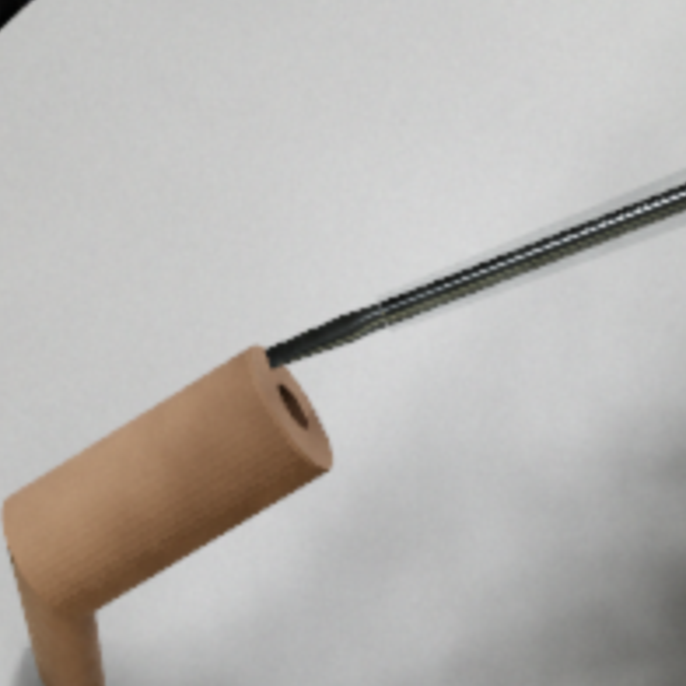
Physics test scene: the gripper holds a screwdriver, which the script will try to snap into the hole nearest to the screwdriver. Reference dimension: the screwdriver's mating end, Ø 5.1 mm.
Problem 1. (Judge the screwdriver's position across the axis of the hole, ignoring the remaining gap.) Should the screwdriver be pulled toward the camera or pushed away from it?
pushed
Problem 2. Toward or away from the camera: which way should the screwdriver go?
Away from the camera
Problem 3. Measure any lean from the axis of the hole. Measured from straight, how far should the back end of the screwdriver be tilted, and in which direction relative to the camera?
10.8°, toward the camera
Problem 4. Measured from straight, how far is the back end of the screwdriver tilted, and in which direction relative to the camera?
10.8°, away from the camera
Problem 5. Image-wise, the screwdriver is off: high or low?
High
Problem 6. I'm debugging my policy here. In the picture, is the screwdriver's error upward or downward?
Upward
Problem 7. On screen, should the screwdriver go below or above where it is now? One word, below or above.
below
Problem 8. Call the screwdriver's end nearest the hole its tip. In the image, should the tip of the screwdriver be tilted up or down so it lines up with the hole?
down
